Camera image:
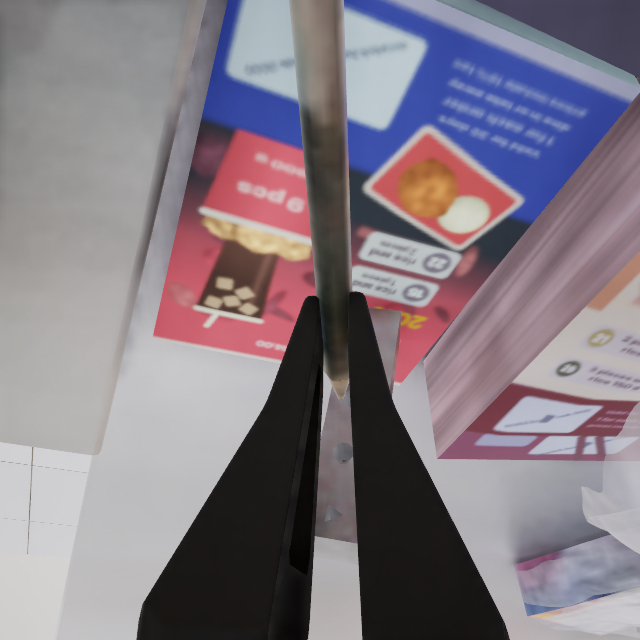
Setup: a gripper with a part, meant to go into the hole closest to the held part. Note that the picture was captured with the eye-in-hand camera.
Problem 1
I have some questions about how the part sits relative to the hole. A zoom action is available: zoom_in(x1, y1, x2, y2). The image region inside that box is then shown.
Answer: zoom_in(240, 300, 420, 480)
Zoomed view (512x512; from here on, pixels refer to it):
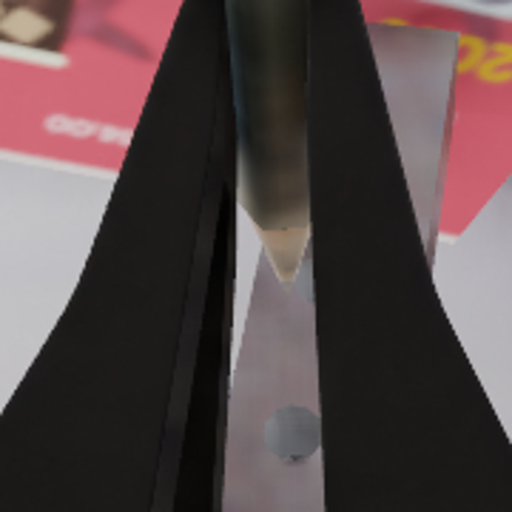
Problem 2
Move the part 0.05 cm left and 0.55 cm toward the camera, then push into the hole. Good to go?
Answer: No. Tilt the part's rear end 4.4° toward the camera, pivoting on its leading end. Then make that move, and slide it straight in.
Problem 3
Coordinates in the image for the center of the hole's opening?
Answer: (293, 432)
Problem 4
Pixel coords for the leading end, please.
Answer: (287, 296)
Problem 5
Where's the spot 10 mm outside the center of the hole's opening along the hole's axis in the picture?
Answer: (289, 389)
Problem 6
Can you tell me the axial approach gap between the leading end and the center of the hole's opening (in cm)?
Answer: 1.92 cm
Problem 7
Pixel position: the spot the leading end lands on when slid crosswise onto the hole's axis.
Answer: (286, 345)
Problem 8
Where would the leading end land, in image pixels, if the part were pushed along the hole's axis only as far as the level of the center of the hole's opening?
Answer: (294, 386)
